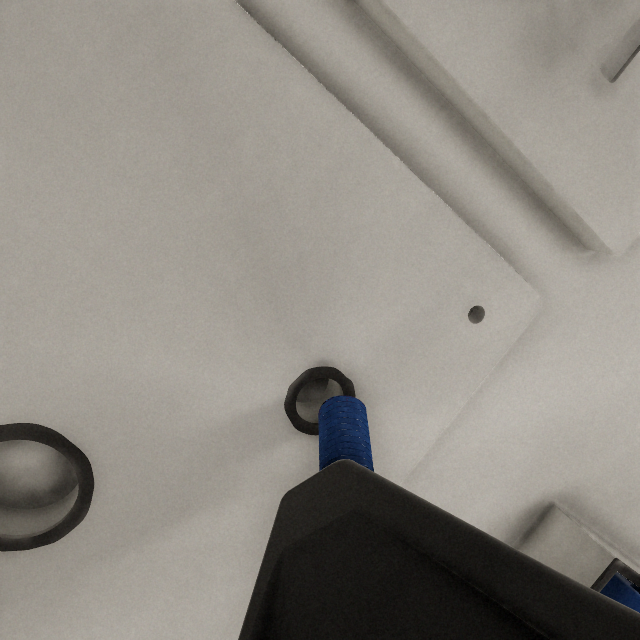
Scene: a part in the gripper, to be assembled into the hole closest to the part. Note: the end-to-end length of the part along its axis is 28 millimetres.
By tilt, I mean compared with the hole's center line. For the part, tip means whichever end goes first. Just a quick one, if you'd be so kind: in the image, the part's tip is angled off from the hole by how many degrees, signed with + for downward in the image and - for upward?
-16°
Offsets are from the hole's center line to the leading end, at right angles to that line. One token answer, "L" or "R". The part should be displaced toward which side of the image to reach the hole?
L
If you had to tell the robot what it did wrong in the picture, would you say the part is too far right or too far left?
I'd say it's too far right.
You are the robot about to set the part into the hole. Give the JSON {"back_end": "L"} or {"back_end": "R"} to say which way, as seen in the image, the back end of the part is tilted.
{"back_end": "L"}
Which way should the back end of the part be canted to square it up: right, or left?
It should be canted right.
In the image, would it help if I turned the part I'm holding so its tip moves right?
No
